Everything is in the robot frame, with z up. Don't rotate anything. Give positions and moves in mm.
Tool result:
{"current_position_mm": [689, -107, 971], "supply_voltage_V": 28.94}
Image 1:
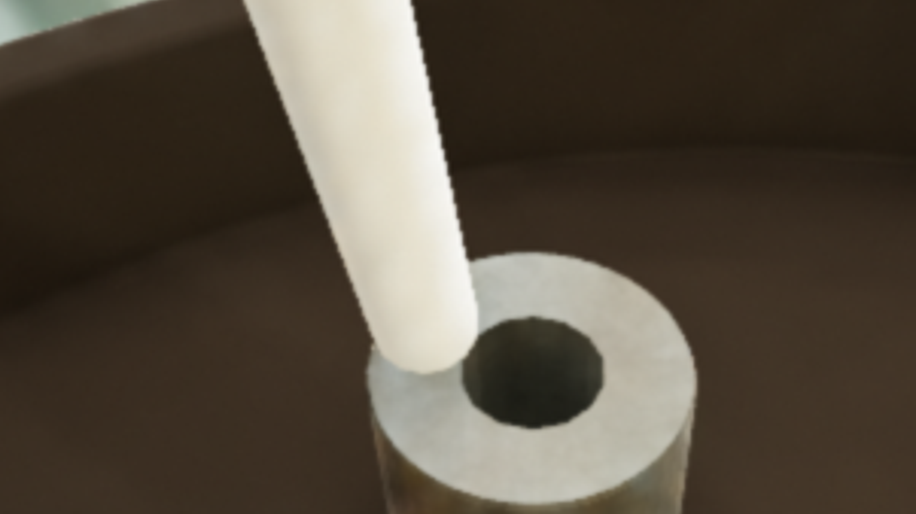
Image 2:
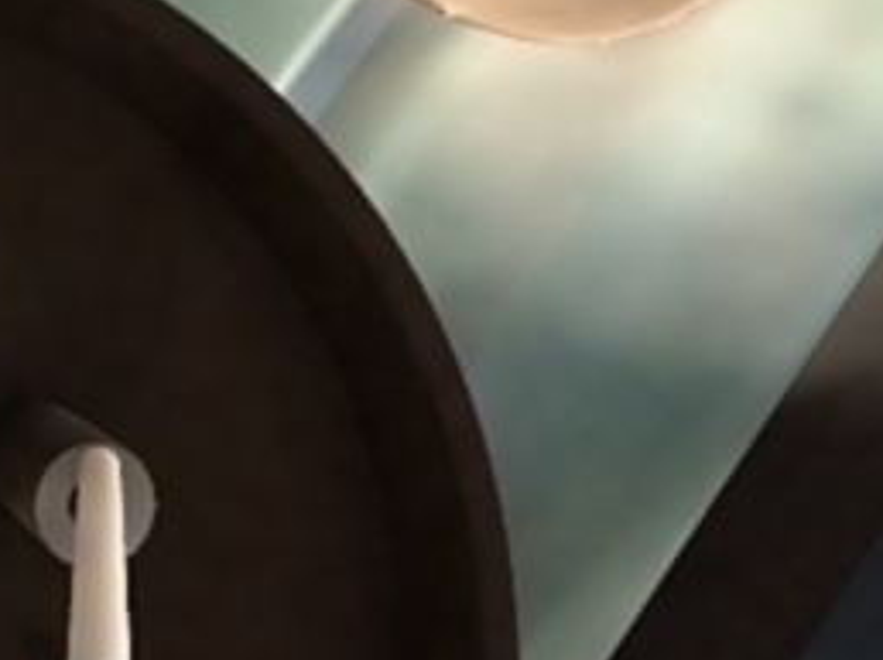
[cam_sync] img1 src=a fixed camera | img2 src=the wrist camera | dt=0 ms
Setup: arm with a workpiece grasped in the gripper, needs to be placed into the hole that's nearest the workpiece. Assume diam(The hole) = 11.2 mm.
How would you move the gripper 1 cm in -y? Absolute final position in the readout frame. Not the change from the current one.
[689, -117, 971]
